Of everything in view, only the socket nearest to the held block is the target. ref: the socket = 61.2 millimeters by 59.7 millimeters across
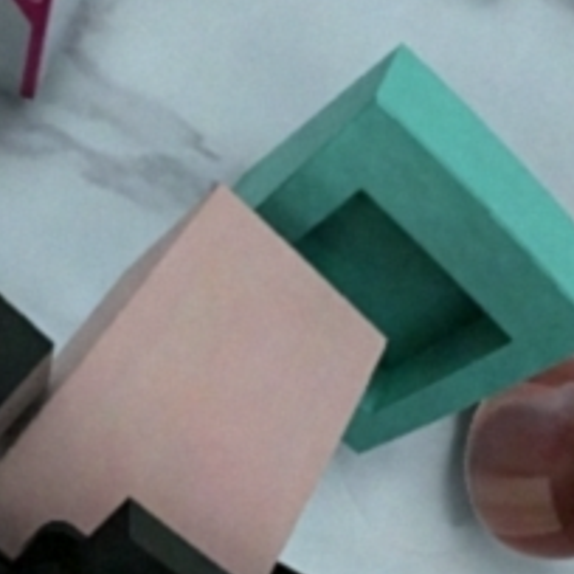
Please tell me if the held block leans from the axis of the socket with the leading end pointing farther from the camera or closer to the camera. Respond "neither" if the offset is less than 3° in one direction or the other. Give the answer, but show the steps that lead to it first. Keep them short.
Leading end at [247, 301]
50 mm back along its center line: [155, 441]
If it were straight, that would be at [166, 436]
The difference has a component of 11.6 px farther from the camera
At about 2.08 px/mm, that's 11.6 / 2.08 = 5.6 mm
Its back end leans asin(5.6 / 50) = 6° that way, so its leading end points closer to the camera
Answer: closer
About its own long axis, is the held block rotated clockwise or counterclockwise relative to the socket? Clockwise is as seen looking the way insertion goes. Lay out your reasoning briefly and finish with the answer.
Across its leading end, its midline runs from [168, 229] to [322, 369]
Matched to the socket, that would run from [166, 230] to [324, 368]
So it's rolled about 2° clockwise
Answer: clockwise
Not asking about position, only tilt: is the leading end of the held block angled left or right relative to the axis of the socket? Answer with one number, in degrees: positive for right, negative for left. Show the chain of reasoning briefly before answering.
Leading end at [247, 301]
50 mm back along its center line: [155, 441]
If it were straight, that would be at [166, 436]
The difference has a component of 10.2 px left
At about 4.17 px/mm, that's 10.2 / 4.17 = 2.4 mm
Its back end leans asin(2.4 / 50) = 3° that way, so its leading end points right
Answer: 3
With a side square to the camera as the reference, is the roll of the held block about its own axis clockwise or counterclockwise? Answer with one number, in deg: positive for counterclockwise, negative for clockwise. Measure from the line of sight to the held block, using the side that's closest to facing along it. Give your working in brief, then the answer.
Across its leading end, its midline runs from [168, 229] to [322, 369]
Square to the camera, that would run from [158, 243] to [337, 359]
So it's rolled about 16° clockwise
Answer: -16
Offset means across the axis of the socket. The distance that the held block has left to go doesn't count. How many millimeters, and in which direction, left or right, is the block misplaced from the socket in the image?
32.3 mm, left
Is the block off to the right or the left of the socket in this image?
The left
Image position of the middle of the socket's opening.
[367, 317]
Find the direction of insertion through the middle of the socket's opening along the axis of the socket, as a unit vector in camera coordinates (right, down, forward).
[0.46, -0.59, 0.67]
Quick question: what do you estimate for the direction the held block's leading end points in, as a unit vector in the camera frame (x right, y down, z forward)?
[0.52, -0.64, 0.57]
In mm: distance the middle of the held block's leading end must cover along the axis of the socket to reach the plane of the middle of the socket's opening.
11.2 mm
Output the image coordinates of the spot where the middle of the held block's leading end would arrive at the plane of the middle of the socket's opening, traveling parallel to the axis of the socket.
[262, 276]
